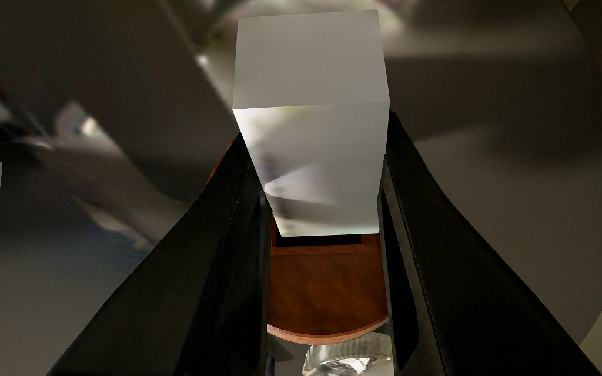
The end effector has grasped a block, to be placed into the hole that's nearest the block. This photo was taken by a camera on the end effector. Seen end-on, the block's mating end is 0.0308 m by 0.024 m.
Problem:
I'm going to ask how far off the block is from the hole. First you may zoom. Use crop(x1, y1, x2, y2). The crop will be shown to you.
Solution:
crop(220, 20, 490, 290)
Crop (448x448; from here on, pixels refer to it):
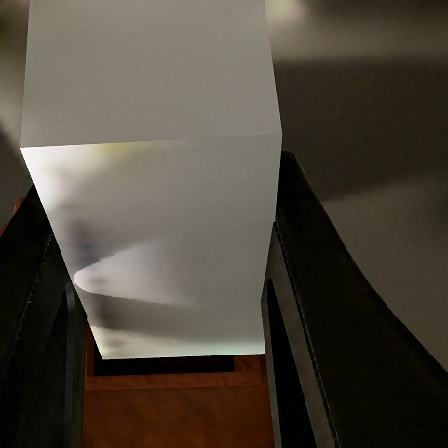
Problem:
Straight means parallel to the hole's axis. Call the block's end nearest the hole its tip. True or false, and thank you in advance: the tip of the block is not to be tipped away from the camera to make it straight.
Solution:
False
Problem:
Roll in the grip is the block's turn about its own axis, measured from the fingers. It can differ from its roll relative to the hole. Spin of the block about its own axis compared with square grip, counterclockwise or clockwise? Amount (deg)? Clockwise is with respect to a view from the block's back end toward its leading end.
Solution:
1° counterclockwise
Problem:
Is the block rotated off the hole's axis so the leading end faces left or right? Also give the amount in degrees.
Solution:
1° right
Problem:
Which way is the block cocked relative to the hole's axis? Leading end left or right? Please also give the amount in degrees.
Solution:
1° right
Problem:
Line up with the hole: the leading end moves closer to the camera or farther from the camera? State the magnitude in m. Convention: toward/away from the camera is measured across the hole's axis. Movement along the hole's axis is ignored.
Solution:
0.000 m
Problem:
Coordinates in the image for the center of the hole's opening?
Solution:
(162, 317)
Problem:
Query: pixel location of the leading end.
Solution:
(180, 298)
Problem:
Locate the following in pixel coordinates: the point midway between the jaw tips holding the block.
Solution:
(167, 181)
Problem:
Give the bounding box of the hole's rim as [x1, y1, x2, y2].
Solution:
[86, 261, 242, 376]
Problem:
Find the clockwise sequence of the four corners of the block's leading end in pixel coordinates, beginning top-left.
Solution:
(102, 248), (252, 241), (264, 353), (102, 359)
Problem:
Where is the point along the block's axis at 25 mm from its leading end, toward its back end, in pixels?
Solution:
(179, 235)
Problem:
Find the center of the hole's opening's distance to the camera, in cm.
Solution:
15.4 cm
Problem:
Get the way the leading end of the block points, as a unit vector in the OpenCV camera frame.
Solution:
[0.06, 0.45, 0.89]
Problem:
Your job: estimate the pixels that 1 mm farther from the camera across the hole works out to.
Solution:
4.5
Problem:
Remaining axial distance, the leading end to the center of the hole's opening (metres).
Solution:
0.011 m
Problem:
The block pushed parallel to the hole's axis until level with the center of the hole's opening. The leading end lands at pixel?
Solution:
(179, 318)
